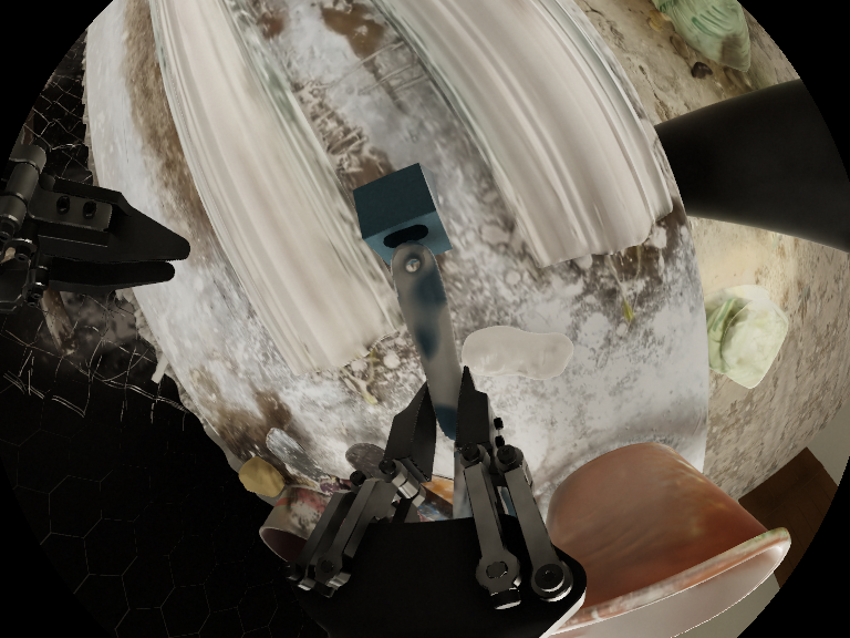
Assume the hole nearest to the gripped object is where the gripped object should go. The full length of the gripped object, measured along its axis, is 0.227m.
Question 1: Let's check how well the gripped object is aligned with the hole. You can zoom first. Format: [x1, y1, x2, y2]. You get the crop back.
[330, 140, 570, 380]
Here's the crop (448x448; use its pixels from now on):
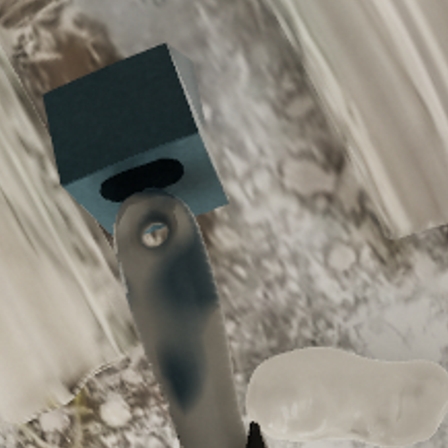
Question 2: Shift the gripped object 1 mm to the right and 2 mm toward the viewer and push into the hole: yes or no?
No. Swing the gripped object's tail end 4° toward the viewer, pivoting on its leading end. Then make that move, and guide it straight in.
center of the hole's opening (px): (141, 180)
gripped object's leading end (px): (143, 193)
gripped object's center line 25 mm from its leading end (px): (166, 269)
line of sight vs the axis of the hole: 59°
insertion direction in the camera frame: [-0.26, -0.93, 0.26]
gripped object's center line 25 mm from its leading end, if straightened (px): (164, 267)
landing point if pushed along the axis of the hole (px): (141, 184)
